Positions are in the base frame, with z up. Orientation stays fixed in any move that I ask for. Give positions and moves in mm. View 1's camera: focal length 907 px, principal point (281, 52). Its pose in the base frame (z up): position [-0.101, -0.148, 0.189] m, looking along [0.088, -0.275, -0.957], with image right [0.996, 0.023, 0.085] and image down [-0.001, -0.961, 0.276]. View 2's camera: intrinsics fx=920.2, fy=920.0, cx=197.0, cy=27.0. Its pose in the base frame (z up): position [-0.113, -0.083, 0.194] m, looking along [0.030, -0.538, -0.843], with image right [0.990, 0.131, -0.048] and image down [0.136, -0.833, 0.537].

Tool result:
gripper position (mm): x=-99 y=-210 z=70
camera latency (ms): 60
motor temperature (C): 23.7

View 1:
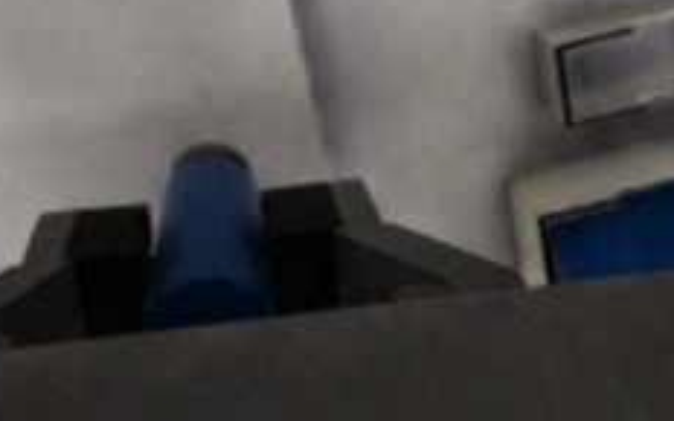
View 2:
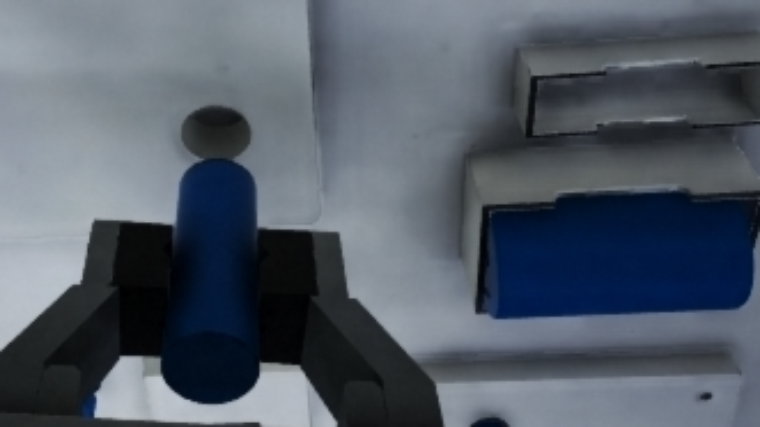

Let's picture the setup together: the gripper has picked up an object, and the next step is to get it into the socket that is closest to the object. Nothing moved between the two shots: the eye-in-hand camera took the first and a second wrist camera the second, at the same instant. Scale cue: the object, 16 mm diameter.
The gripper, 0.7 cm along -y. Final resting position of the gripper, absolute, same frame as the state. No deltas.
x=-99 y=-217 z=70
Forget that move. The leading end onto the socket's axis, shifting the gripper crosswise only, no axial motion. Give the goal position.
x=-99 y=-220 z=70
